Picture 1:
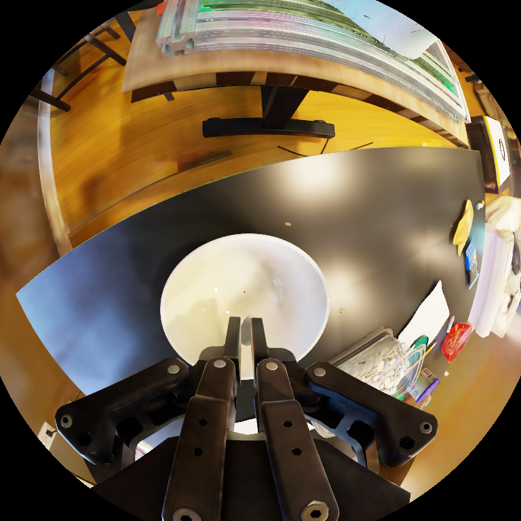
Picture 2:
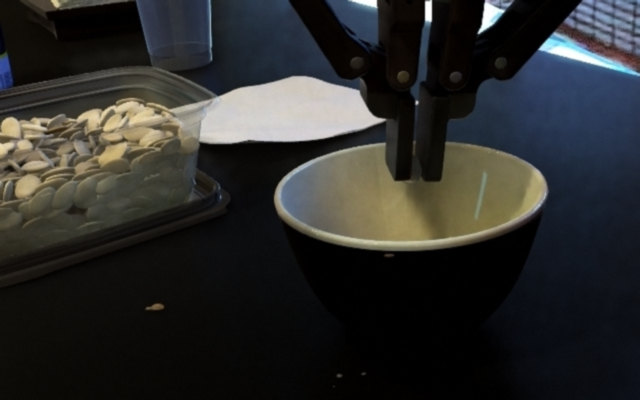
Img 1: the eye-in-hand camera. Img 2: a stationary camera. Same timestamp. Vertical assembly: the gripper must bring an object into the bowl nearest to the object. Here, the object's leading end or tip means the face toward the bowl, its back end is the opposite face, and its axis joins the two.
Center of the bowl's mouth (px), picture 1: (248, 324)
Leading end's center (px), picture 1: (248, 330)
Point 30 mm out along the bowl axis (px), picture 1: (254, 356)
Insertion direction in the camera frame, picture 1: [-0.16, -0.28, 0.95]
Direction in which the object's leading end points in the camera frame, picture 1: [-0.15, -0.01, 0.99]
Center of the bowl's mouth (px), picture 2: (408, 184)
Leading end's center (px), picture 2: (409, 171)
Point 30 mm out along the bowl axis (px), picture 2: (406, 116)
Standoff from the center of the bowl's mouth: 5.7 mm
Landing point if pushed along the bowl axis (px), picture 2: (409, 183)
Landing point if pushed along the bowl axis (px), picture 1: (247, 324)
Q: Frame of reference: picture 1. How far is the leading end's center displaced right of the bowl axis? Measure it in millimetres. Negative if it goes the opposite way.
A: -0.7
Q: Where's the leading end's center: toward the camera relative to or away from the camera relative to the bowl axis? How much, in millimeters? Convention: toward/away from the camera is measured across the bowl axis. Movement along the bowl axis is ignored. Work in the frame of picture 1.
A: Away, 0.5 mm
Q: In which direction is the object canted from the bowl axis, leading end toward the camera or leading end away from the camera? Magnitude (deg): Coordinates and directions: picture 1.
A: Away, 16 degrees
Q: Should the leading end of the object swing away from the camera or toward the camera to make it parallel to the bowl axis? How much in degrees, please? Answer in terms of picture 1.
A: Toward, 16 degrees
